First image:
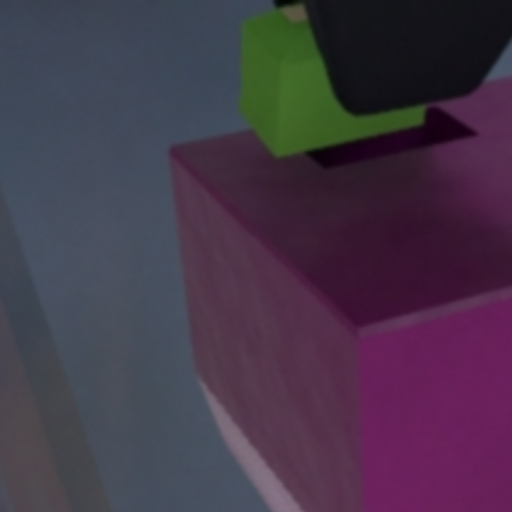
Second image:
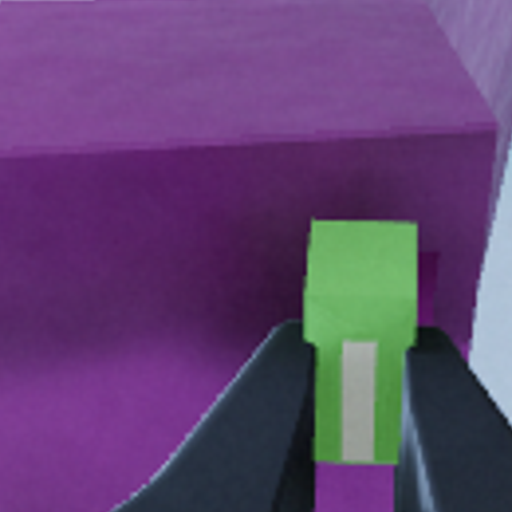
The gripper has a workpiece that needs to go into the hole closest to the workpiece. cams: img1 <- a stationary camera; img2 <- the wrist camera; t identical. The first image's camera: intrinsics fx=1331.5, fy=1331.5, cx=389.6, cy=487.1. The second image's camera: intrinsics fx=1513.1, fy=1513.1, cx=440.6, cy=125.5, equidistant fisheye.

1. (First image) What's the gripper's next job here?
Tilt the workpiece's tail end 7° left and 12° to the far side, pivoting on its leading end. Turn it 3° clockwise, as seen from its tail end. Move the workpiece 5.0 mm right and 5.2 mm to the far side. Then slide it straight in.
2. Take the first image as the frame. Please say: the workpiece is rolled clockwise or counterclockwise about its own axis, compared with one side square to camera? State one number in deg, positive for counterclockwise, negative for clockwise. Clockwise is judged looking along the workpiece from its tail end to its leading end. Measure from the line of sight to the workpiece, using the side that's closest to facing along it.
31
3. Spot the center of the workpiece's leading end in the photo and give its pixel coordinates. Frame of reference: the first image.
(332, 118)
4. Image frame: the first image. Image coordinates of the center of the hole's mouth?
(383, 135)
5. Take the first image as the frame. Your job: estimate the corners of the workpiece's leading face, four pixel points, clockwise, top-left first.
(239, 112), (383, 82), (423, 124), (276, 157)
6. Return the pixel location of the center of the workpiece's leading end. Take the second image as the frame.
(362, 306)
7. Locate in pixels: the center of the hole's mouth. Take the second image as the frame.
(376, 341)
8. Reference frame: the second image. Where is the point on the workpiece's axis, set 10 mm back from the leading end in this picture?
(359, 386)
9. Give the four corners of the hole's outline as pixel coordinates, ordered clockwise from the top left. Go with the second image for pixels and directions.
(325, 258), (439, 250), (422, 416), (316, 426)
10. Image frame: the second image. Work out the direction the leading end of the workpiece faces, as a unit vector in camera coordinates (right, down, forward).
[-0.02, -0.50, 0.87]
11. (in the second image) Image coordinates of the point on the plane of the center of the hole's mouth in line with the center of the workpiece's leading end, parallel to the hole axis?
(351, 277)
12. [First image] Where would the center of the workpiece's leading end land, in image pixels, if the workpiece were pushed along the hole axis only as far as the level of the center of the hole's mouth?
(333, 157)
